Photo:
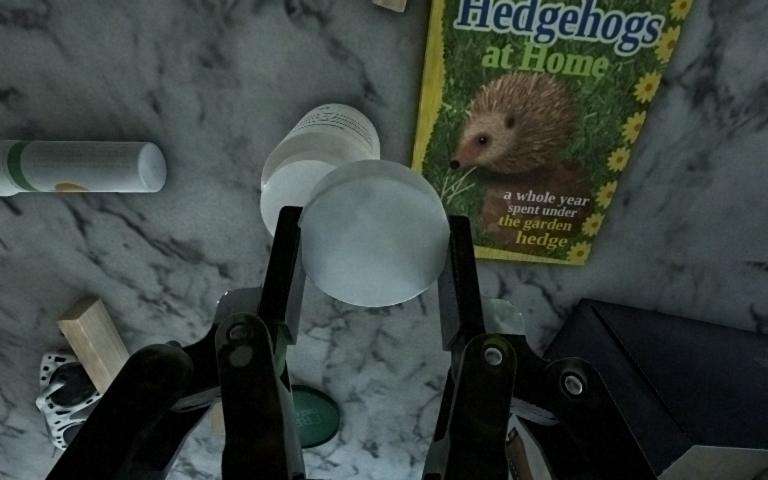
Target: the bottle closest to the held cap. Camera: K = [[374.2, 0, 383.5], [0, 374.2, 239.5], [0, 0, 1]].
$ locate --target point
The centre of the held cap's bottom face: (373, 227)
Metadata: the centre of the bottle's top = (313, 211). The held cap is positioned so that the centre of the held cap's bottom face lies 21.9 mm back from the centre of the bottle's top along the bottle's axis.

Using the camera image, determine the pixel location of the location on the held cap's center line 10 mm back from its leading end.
(373, 243)
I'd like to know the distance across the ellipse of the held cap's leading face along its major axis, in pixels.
143 px
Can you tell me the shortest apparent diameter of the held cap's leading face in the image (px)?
124 px
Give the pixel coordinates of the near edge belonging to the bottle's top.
(322, 160)
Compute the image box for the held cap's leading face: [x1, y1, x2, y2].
[302, 159, 445, 283]
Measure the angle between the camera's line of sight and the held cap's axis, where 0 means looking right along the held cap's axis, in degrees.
29.7°
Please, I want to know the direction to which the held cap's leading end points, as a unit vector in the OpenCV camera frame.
[-0.01, -0.52, 0.85]
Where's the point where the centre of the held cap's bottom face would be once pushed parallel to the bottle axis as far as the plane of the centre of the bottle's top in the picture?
(374, 201)
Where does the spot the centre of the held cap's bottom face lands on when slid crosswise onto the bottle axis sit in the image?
(303, 239)
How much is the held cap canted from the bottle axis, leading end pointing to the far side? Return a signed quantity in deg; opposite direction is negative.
-2.5
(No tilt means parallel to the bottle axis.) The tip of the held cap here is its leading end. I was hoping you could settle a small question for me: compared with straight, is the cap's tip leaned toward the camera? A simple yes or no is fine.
Yes
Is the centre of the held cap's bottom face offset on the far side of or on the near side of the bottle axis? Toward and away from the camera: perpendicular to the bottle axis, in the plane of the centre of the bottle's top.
near side
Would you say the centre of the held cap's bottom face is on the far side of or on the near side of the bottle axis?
near side
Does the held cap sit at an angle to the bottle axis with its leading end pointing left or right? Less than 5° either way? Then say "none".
none
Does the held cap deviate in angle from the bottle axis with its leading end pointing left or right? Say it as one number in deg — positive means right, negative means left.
-0.8
